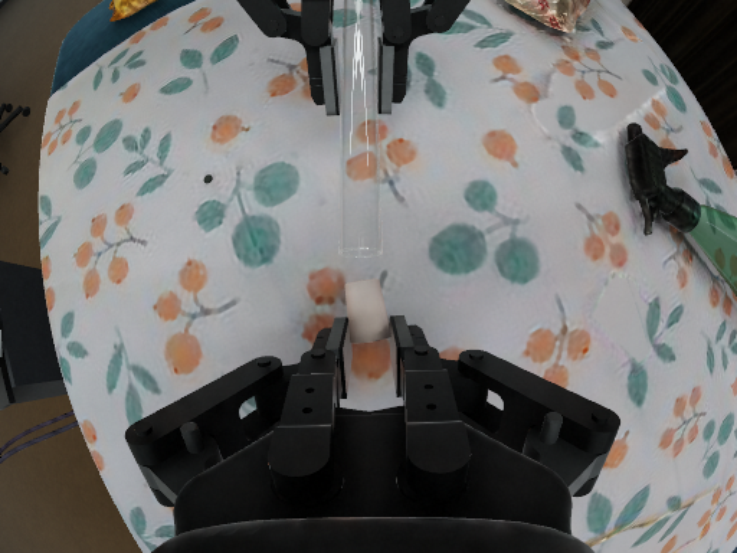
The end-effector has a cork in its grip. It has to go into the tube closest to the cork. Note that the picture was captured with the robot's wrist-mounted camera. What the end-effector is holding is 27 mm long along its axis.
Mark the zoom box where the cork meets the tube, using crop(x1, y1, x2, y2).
crop(290, 210, 440, 360)
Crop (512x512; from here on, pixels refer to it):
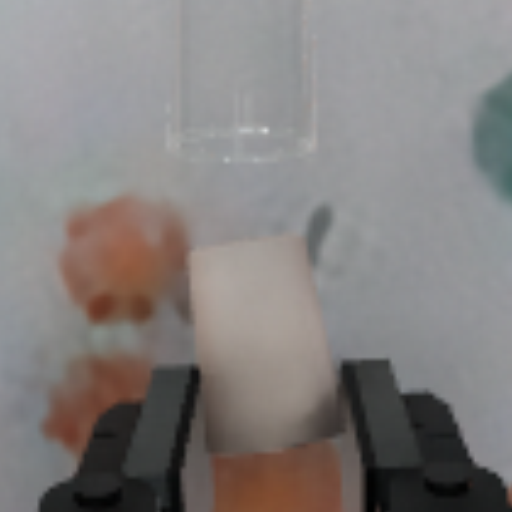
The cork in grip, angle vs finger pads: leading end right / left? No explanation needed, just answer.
Left
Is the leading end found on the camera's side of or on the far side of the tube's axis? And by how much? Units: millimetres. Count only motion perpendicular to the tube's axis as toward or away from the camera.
Hard to tell from this view: probably between 1.0 mm to the far side and 15.0 mm to the far side. I'd look again from closer, or from another side.
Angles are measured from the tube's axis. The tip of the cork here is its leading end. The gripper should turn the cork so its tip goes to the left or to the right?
So the tip goes to the right.
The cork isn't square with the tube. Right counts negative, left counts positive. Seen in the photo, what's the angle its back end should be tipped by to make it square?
8.2°
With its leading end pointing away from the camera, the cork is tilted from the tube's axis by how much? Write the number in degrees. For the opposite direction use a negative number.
-3.3
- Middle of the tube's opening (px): (242, 149)
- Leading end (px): (245, 242)
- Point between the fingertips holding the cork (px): (275, 449)
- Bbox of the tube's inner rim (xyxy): [177, 136, 306, 161]
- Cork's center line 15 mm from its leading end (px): (263, 353)
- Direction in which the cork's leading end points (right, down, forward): [-0.16, -0.98, 0.07]
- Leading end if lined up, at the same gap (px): (243, 238)
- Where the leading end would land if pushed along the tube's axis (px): (244, 156)
